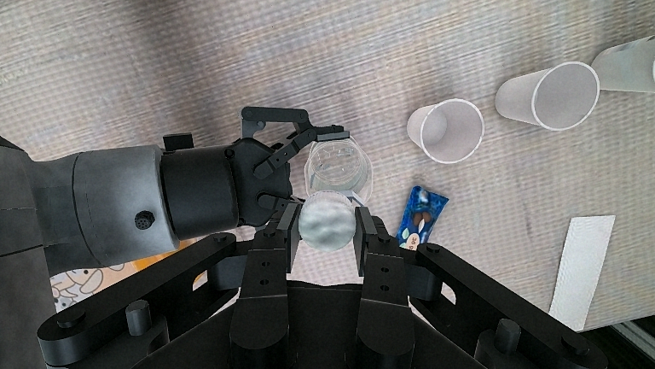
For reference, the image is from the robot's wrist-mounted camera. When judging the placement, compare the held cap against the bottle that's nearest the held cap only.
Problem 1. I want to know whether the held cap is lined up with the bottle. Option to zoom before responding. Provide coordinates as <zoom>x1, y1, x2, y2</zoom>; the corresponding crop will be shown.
<zoom>250, 140, 370, 260</zoom>
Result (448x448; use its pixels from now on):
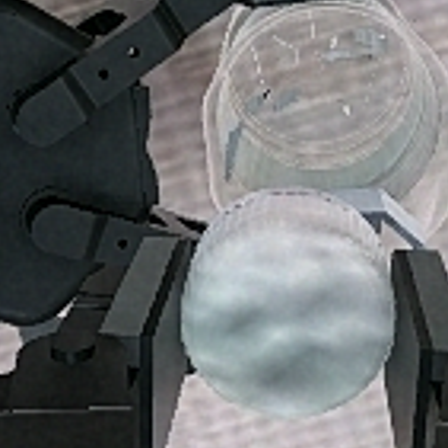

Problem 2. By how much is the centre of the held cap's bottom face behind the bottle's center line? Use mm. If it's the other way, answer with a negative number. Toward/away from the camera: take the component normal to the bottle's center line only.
-4.0

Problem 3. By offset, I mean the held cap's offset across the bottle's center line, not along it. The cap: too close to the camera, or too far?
Too close

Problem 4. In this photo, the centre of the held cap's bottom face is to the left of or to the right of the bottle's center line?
Left

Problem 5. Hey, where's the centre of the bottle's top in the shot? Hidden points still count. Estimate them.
(356, 283)

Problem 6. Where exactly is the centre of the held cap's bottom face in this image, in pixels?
(289, 279)

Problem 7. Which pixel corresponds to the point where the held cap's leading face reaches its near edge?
(280, 185)

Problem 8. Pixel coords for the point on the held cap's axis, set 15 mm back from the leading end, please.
(287, 320)

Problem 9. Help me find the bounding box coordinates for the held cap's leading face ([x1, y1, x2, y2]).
[191, 185, 387, 368]

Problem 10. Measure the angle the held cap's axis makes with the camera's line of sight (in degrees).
23 degrees

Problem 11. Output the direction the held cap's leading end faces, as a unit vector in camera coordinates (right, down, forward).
[0.02, -0.29, 0.96]

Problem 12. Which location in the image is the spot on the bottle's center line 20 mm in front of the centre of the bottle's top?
(366, 336)

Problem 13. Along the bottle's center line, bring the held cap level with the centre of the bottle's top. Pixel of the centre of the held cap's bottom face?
(289, 266)

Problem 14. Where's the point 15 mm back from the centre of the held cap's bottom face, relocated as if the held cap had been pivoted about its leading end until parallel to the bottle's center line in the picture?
(290, 319)
